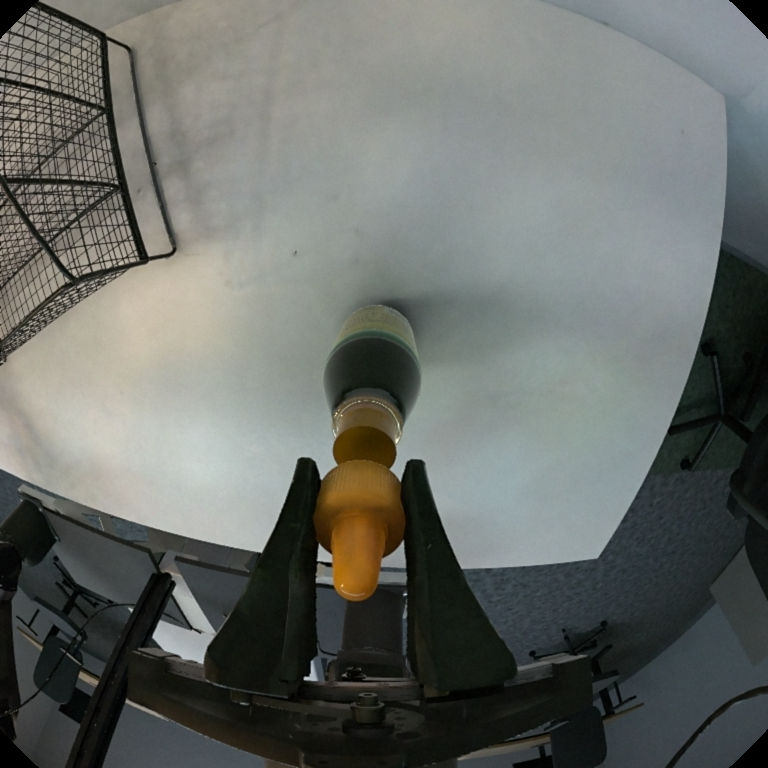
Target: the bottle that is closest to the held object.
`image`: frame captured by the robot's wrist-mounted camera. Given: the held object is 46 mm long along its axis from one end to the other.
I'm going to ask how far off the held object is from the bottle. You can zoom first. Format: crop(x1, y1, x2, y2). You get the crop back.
crop(180, 380, 470, 670)
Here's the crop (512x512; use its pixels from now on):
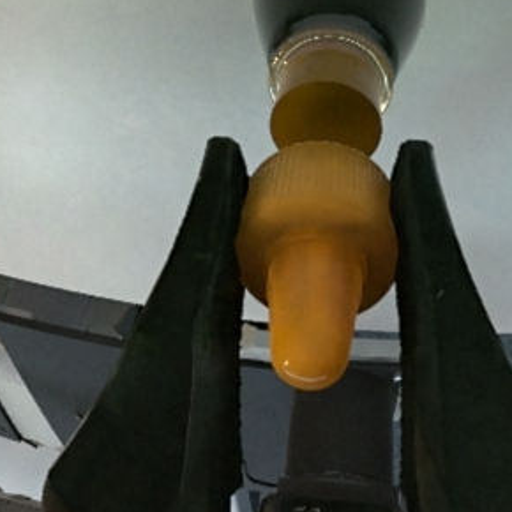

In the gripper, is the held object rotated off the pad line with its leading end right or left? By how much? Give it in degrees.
1 deg right

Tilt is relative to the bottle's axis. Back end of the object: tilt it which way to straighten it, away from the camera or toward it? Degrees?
Away from the camera, 10°

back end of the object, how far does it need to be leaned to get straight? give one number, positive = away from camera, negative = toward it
+10°

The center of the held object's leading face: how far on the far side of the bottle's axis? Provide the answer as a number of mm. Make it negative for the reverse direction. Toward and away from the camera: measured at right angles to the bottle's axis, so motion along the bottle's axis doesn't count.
6

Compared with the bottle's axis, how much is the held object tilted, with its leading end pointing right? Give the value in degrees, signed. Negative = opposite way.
-1
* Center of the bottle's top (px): (325, 129)
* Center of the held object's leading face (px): (320, 206)
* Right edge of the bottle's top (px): (382, 135)
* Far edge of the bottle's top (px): (321, 173)
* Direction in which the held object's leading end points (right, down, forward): [-0.02, -0.26, 0.97]
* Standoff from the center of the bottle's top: 19 mm
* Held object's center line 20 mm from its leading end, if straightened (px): (313, 280)
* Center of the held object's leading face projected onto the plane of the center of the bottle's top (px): (325, 151)
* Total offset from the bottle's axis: 6 mm
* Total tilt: 10 deg
